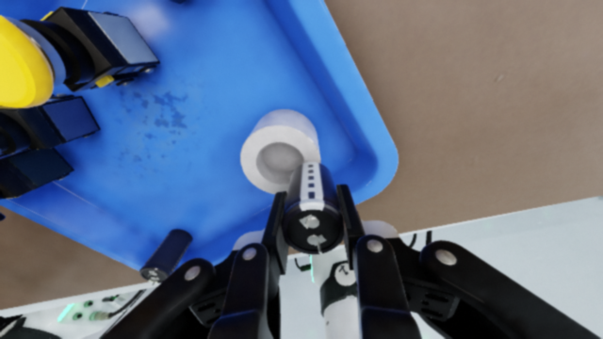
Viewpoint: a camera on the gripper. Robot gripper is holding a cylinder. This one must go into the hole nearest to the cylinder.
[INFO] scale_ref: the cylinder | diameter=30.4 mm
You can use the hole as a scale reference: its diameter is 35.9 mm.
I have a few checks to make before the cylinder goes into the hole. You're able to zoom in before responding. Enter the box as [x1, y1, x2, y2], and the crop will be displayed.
[230, 120, 410, 300]
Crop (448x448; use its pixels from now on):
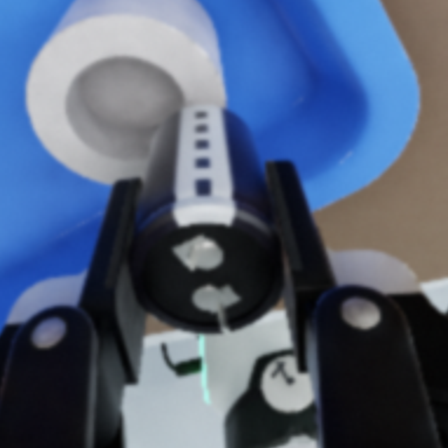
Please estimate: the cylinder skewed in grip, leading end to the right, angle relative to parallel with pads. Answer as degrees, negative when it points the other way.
-1
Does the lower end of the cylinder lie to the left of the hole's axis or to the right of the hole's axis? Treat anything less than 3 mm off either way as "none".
right
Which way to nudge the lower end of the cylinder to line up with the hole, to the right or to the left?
left
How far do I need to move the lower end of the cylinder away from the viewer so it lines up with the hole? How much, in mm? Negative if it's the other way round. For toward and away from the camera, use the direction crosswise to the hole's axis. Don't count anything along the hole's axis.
-6.8
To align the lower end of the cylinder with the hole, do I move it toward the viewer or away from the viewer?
toward
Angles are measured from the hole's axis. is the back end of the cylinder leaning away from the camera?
no
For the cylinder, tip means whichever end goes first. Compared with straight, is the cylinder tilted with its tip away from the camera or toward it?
It's tilted with its tip away from the camera.
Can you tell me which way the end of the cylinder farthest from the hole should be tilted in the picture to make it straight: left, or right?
Right
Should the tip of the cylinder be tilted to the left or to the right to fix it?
The tip should be tilted to the left.
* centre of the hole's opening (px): (126, 111)
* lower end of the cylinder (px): (203, 152)
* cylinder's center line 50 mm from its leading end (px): (207, 270)
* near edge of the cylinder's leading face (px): (209, 103)
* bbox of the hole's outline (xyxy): [65, 56, 187, 160]
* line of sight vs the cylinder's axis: 26°
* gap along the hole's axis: 8.3 mm
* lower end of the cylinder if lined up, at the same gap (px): (123, 127)
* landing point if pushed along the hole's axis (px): (202, 136)
